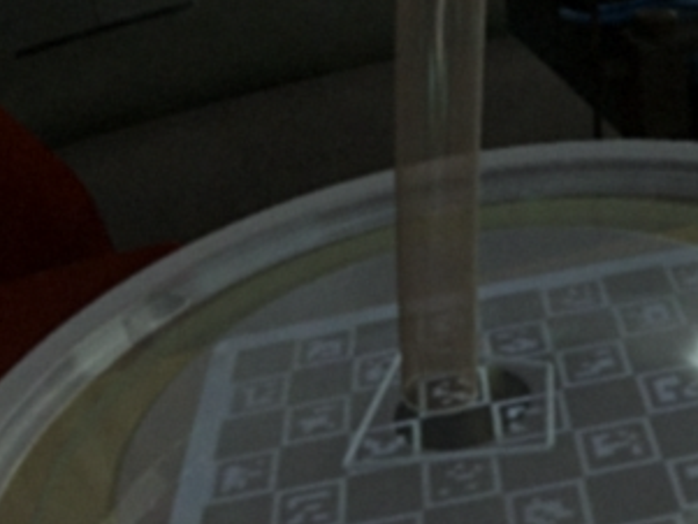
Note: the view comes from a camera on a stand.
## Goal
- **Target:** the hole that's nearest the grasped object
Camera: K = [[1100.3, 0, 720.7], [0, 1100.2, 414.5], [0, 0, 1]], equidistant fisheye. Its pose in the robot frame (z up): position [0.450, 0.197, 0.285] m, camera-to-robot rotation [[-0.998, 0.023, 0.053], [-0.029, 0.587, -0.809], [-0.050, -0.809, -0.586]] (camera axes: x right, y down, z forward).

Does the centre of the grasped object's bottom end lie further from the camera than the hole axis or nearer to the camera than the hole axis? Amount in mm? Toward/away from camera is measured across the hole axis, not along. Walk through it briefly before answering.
Leading end at x=439, y=393, hole at x=441, y=400
Gap along the axis ≈ 0.7 mm
Pushed straight in, it lands at x=441, y=401
Its miss has a component of 0.9 px nearer to the camera
Scale that way ≈ 7.03 px/mm
Offset = 0.9 / 7.03 = 0.1 mm
Answer: 0.1 mm nearer

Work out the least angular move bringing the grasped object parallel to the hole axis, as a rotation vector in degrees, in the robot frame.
[-2, 10, 0]

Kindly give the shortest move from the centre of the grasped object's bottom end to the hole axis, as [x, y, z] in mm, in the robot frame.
[0.1, -0.1, 0.0]

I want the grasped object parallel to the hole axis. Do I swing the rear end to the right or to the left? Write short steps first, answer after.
Leading end at x=439, y=393
20 mm back along its center line: x=437, y=148
If it were straight, that would be at x=387, y=152
The difference has a component of 49.7 px to the right
At about 14.59 px/mm, that's 49.7 / 14.59 = 3.4 mm
Its rear end leans asin(3.4 / 20) = 10° that way, so its leading end points to the left
Answer: left

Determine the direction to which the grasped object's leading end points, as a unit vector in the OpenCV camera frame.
[-0.12, 0.83, 0.55]

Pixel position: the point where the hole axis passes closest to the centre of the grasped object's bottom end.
x=439, y=392

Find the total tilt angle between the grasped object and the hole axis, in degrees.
10
